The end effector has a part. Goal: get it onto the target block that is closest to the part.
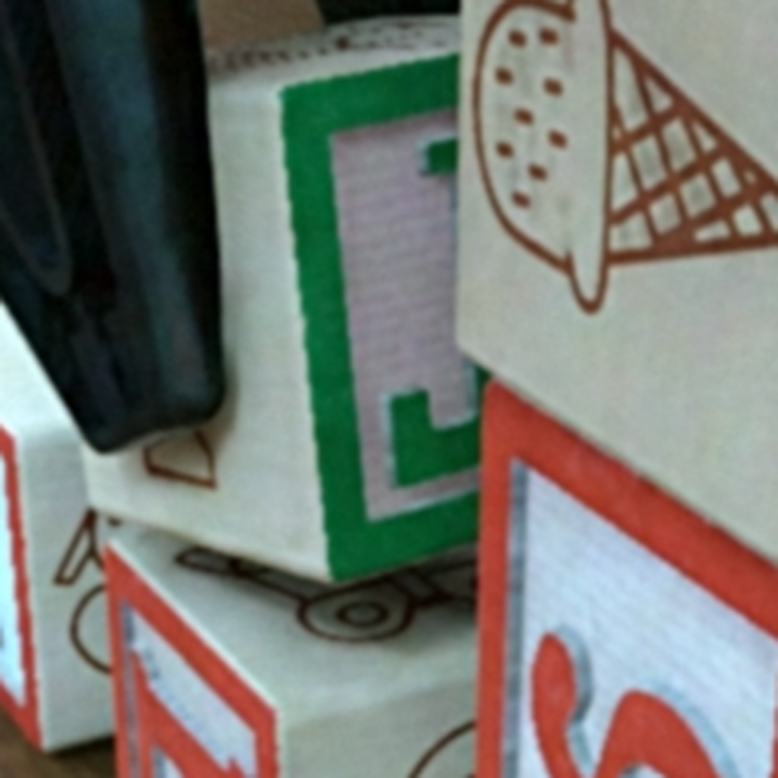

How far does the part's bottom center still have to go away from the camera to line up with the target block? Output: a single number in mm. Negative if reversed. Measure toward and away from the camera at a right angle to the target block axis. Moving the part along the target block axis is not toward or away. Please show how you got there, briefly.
Bottom at [380, 501], target block at [377, 566]
Gap along the axis ≈ 5.4 mm
Pushed straight on, it lands at [380, 571]
Its miss has a component of 5.2 px towards the camera
Scale that way ≈ 6.38 px/mm
Offset = 5.2 / 6.38 = 0.8 mm
Answer: 0.8

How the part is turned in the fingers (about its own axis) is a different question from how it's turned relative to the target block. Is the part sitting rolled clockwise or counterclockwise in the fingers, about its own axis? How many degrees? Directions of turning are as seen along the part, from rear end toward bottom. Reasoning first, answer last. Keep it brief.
Across its bottom, its midline runs from [199, 553] to [548, 452]
Square in the fingers, that would run from [189, 550] to [560, 455]
So it's rolled about 6° counterclockwise
Answer: 6 deg counterclockwise

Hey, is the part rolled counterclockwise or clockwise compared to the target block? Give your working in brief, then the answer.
Across its bottom, its midline runs from [199, 553] to [548, 452]
Matched to the target block, that would run from [184, 547] to [567, 457]
So it's rolled about 9° counterclockwise
Answer: Counterclockwise

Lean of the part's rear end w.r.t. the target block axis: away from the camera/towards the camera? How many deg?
10 deg away

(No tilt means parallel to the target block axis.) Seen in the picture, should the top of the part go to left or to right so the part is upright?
right
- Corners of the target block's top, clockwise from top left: [96, 532], [463, 448], [680, 603], [272, 709]
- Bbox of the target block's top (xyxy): [96, 448, 680, 709]
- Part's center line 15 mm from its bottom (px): [359, 279]
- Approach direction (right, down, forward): [0.05, 0.83, 0.55]
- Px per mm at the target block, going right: 14.4
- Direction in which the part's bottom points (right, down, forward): [0.13, 0.91, 0.39]
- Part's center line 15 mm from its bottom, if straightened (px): [380, 288]
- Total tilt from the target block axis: 11 deg
